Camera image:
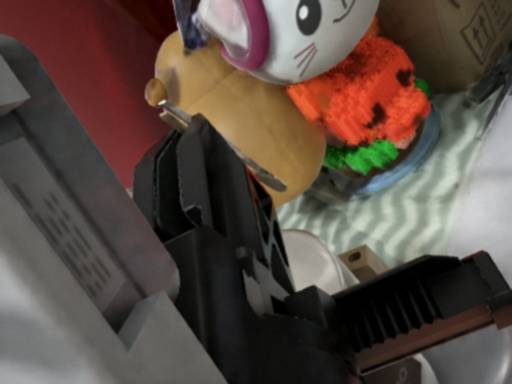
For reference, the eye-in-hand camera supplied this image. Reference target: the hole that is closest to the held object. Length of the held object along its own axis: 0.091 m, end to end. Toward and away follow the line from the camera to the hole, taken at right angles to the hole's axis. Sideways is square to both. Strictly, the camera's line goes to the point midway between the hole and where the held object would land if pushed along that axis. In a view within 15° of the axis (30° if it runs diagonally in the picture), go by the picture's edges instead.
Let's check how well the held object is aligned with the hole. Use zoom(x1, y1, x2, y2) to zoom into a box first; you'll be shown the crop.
zoom(220, 130, 400, 310)
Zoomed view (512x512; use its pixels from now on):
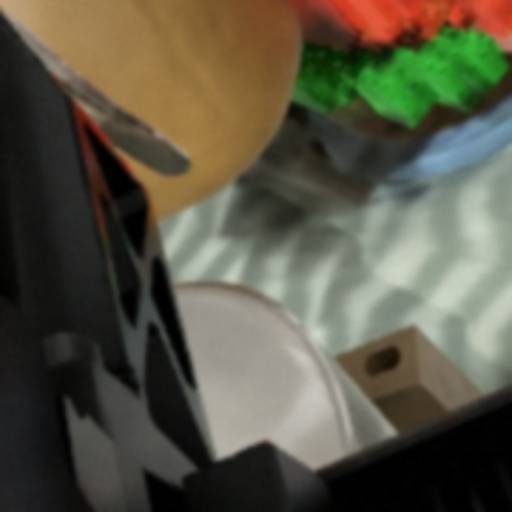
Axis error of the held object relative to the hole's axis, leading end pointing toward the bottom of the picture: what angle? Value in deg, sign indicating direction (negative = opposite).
-5
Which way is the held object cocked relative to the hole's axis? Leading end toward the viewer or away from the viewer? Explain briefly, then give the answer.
If it were straight, the held object would be seen about 56° from end-on
It's seen about 29° from end-on
Its rear end leans 56 - 29 = 27° toward the viewer, so its leading end points away from the viewer
=> Away
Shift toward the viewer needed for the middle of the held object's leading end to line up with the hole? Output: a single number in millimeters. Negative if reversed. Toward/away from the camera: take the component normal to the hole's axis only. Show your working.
Leading end at (181, 169), hole at (382, 361)
Gap along the axis ≈ 65.4 mm
Pushed straight in, it lands at (393, 370)
Its miss has a component of 14.6 px toward the viewer
Scale that way ≈ 3.87 px/mm
Offset = 14.6 / 3.87 = 3.8 mm
=> -3.8
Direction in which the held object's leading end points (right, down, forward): [0.45, 0.27, 0.85]
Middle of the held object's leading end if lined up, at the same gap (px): (172, 161)
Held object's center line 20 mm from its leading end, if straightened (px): (103, 95)
